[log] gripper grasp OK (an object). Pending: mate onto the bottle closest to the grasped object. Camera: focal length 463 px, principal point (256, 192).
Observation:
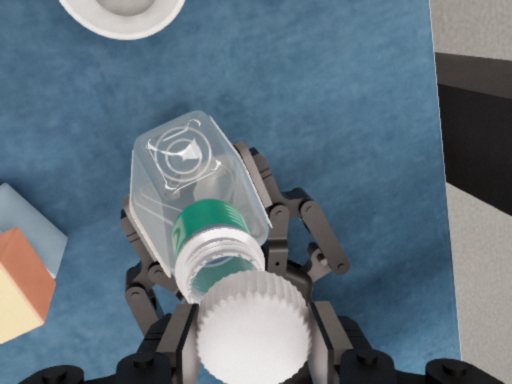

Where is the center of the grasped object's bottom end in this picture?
(253, 317)

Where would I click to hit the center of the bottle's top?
(227, 287)

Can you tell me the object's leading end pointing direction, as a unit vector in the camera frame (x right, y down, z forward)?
[-0.01, -0.35, 0.94]

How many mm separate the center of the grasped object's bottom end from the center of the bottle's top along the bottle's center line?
25.5 mm

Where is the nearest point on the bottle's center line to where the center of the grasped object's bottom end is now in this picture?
(240, 328)

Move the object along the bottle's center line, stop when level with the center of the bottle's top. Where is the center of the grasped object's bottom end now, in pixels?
(237, 278)

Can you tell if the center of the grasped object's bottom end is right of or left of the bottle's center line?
Right

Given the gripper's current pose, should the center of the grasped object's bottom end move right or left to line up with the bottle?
Left

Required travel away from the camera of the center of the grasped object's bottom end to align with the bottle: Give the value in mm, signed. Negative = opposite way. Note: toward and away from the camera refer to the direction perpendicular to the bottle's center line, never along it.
2.2

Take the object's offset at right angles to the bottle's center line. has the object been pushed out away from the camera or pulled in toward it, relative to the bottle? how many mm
pulled in toward the camera, 2.2 mm

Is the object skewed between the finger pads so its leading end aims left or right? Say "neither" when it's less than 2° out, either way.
neither

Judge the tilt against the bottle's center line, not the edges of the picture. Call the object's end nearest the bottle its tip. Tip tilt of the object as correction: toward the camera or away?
As correction, the tip should be tilted 3.8° toward the camera.

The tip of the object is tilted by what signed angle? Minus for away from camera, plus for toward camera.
-3.8°

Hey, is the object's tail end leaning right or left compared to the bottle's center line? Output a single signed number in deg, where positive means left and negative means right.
12.5
